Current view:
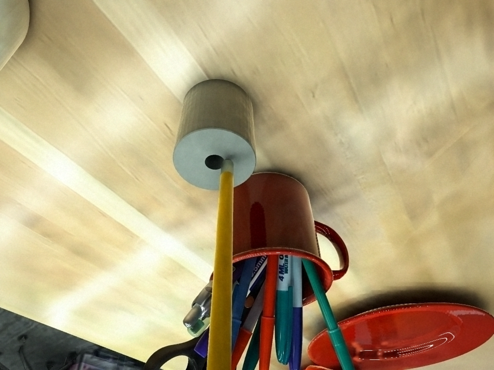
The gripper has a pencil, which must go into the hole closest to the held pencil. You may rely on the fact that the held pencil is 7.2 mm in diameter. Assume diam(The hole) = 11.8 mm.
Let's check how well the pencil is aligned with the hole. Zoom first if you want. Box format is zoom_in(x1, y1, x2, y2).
zoom_in(170, 110, 270, 210)
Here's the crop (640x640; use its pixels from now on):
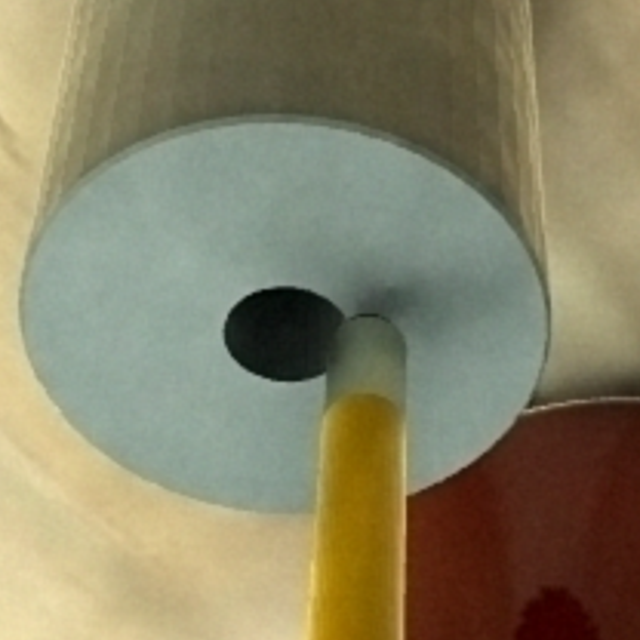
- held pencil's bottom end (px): (368, 339)
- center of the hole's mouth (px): (287, 335)
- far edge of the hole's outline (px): (286, 382)
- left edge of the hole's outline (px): (222, 332)
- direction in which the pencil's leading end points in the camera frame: [-0.03, -0.56, 0.83]
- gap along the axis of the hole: 3 mm
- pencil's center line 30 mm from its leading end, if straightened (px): (363, 585)
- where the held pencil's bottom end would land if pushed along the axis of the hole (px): (368, 315)

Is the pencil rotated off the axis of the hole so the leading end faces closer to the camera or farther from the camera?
farther

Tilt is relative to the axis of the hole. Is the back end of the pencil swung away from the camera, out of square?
No

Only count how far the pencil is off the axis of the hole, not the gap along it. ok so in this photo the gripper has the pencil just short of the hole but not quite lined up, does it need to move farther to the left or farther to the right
farther to the left

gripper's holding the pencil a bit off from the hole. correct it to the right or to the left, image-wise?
to the left

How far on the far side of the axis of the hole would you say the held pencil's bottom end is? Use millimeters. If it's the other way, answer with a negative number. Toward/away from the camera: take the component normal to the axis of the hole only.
-3

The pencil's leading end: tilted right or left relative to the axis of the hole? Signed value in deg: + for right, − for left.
1
